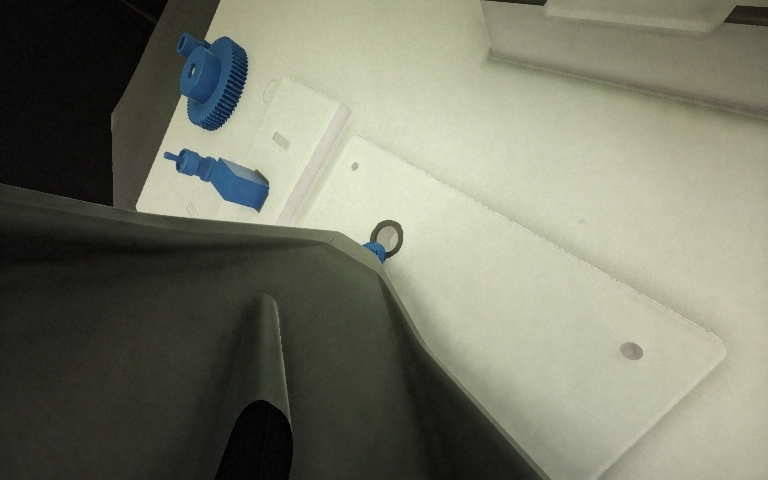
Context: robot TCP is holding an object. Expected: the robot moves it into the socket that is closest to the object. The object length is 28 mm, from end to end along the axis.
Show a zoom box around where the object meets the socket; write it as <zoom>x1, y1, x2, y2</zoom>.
<zoom>330, 190, 440, 300</zoom>
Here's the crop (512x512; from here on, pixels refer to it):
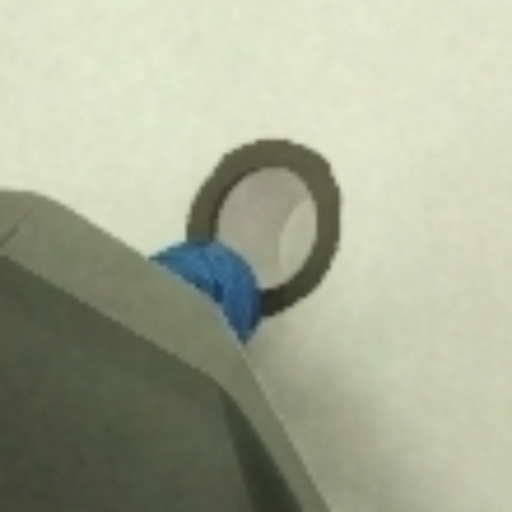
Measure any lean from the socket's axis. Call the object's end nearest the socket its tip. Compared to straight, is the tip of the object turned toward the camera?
No
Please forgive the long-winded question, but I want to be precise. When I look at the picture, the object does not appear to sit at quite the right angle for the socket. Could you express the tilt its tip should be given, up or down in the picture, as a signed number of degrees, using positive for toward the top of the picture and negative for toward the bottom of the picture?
-14°
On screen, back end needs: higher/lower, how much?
Higher, 14°
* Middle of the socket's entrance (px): (261,227)
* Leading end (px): (202,299)
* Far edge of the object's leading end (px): (144,290)
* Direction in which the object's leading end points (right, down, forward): [0.29, -0.16, 0.94]
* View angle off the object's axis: 23 degrees
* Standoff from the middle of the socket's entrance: 4.5 mm
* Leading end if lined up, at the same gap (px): (226,217)
